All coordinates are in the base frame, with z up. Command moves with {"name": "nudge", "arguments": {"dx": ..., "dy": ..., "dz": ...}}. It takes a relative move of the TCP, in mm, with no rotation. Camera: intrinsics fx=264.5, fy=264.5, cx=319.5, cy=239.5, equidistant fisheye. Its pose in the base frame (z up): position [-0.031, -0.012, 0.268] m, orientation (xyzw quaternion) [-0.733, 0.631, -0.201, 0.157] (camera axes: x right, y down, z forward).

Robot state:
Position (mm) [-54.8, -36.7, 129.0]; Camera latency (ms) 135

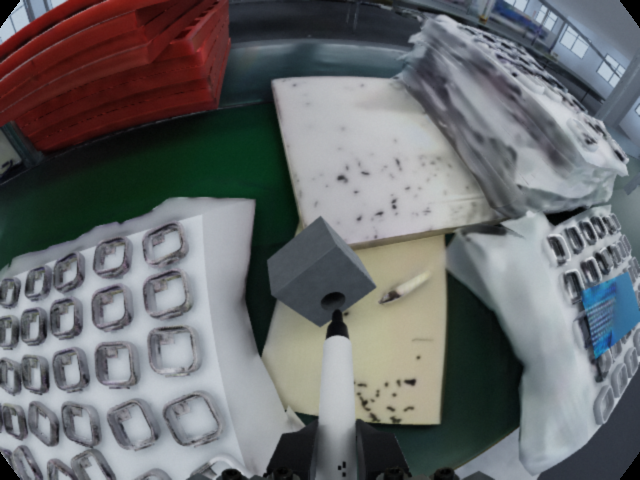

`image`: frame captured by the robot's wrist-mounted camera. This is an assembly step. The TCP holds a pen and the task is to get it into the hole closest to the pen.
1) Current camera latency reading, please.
135 ms
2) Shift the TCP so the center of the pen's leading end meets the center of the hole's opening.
{"name": "nudge", "arguments": {"dx": 8.0, "dy": 2.8, "dz": -7.1}}
